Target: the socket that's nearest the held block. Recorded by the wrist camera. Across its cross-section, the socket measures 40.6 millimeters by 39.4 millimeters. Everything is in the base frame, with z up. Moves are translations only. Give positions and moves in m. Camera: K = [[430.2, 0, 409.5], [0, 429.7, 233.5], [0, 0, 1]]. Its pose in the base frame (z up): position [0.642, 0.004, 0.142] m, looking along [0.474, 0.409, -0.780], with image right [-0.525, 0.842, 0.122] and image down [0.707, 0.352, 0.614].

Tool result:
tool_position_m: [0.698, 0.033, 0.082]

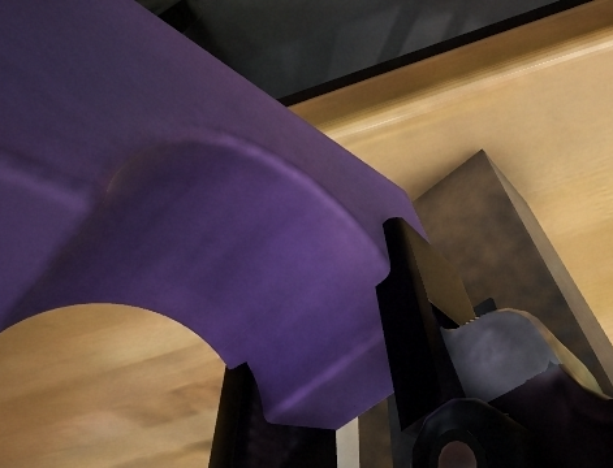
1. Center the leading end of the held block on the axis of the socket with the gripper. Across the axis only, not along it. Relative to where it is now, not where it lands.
[0.005, -0.002, 0.005]
